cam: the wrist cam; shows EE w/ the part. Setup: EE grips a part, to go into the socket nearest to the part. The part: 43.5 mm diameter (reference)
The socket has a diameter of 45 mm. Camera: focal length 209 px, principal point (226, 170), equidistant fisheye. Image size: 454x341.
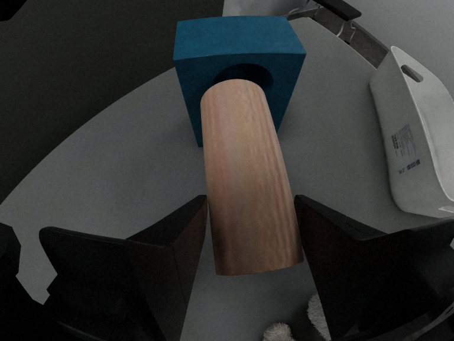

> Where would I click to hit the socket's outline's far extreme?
(245, 105)
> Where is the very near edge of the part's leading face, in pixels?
(227, 79)
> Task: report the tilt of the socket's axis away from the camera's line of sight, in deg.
48°
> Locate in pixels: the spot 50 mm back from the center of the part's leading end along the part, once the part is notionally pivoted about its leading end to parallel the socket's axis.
(243, 173)
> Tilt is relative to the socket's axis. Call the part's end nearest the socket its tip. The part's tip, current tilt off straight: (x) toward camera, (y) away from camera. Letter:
y
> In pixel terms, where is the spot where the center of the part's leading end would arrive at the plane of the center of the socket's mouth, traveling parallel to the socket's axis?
(230, 86)
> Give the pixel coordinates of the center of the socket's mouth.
(242, 86)
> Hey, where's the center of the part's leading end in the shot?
(233, 102)
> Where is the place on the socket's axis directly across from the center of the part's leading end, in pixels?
(246, 103)
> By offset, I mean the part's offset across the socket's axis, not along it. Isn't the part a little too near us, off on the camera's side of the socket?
Yes
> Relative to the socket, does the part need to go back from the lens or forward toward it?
Back from the lens, 2.8 mm.
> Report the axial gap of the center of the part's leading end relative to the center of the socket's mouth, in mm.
15.7 mm
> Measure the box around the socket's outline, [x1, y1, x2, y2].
[211, 63, 273, 105]
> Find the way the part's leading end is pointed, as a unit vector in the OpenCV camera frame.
[-0.12, -0.91, 0.40]
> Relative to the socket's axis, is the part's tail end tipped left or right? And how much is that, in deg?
Right, 1°
